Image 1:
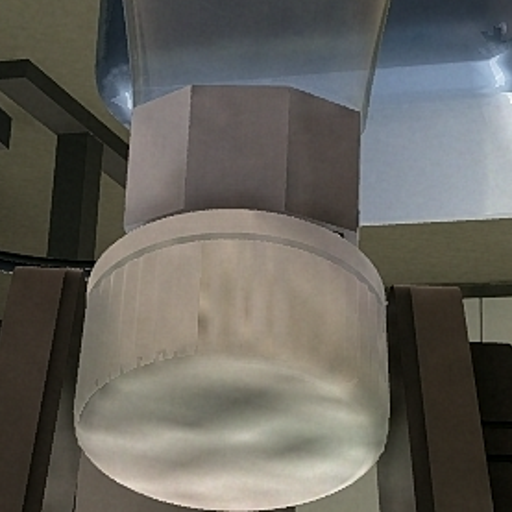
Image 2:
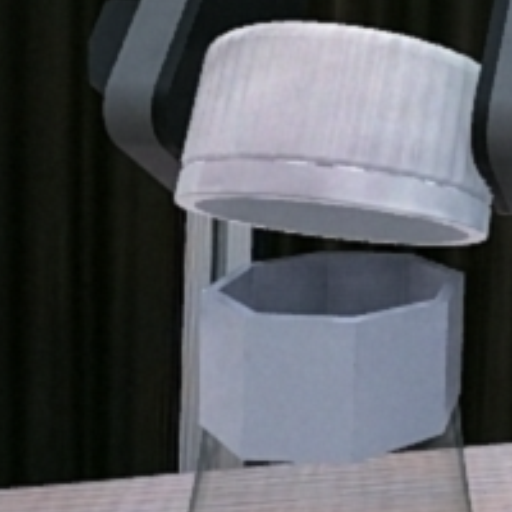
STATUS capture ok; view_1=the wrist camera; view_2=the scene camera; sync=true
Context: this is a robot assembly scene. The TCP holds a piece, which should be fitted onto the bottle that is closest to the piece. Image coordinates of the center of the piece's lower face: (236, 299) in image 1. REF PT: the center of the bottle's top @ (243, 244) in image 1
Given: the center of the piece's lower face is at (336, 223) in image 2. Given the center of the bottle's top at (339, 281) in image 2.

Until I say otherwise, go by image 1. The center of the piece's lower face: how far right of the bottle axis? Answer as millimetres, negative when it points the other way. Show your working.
Leading end at (236, 299), bottle at (243, 244)
Gap along the axis ≈ 6.1 mm
Pushed straight on, it lands at (238, 243)
Its miss has a component of 5.2 px left
Scale that way ≈ 9.37 px/mm
Offset = 5.2 / 9.37 = 0.6 mm
Final answer: -0.6
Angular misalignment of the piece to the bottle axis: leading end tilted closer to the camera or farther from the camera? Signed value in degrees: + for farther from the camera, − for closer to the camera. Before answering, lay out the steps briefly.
If it were straight, the piece would be seen about 76° from end-on
It's seen about 55° from end-on
Its rear end leans 76 - 55 = 21° closer to the camera, so its leading end points farther from the camera
Final answer: +21
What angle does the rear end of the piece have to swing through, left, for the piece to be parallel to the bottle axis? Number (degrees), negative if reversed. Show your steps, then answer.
Leading end at (236, 299)
10 mm back along its center line: (233, 381)
If it were straight, that would be at (231, 394)
The difference has a component of 0.8 px right
At about 9.78 px/mm, that's 0.8 / 9.78 = 0.1 mm
Its rear end leans asin(0.1 / 10) = 1° that way, so its leading end points left
Final answer: +1
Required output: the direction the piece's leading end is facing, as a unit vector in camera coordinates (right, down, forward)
[0.02, -0.75, 0.66]
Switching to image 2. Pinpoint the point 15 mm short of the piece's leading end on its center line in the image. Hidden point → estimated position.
(360, 84)
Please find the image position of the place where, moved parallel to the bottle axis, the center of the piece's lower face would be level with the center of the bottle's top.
(334, 281)
